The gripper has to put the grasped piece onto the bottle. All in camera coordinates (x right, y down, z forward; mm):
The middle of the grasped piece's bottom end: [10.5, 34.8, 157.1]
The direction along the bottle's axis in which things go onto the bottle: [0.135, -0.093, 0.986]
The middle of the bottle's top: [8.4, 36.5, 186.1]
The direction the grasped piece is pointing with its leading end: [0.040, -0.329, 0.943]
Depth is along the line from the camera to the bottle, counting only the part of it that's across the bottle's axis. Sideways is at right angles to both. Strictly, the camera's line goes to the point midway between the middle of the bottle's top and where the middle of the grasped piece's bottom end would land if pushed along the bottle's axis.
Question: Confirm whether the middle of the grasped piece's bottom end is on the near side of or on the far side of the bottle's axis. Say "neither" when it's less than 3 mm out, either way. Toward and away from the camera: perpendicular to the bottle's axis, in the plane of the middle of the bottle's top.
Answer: Near side
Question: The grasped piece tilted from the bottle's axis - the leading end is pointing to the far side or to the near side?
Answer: Near side
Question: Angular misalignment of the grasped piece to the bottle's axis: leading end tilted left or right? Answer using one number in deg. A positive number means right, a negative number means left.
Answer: -8.5
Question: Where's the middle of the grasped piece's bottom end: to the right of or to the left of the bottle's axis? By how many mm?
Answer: Right, 5 mm
